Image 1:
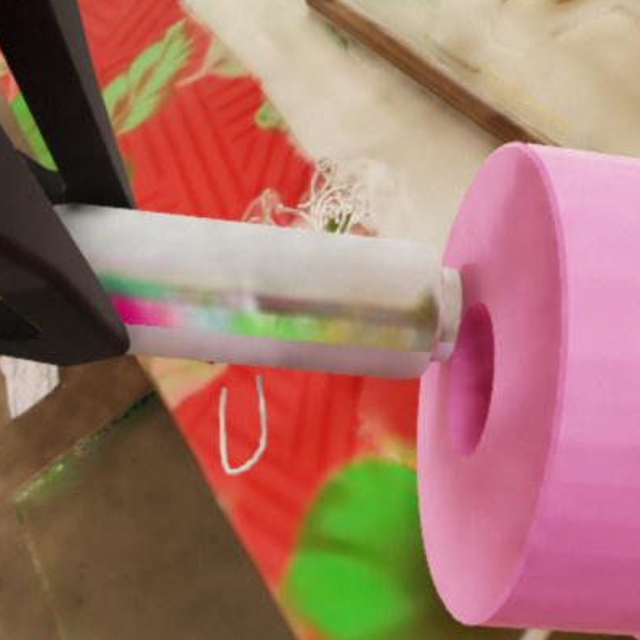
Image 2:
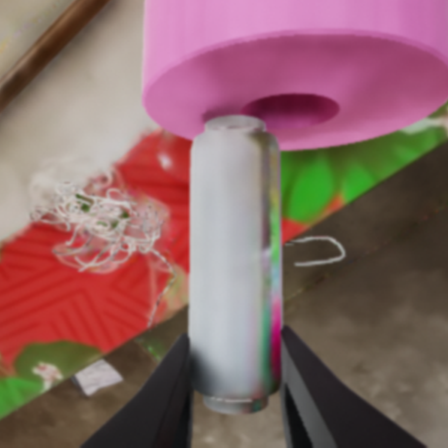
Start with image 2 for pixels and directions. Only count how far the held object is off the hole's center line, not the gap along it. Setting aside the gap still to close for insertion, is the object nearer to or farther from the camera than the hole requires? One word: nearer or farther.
farther
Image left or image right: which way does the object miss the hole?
Image left
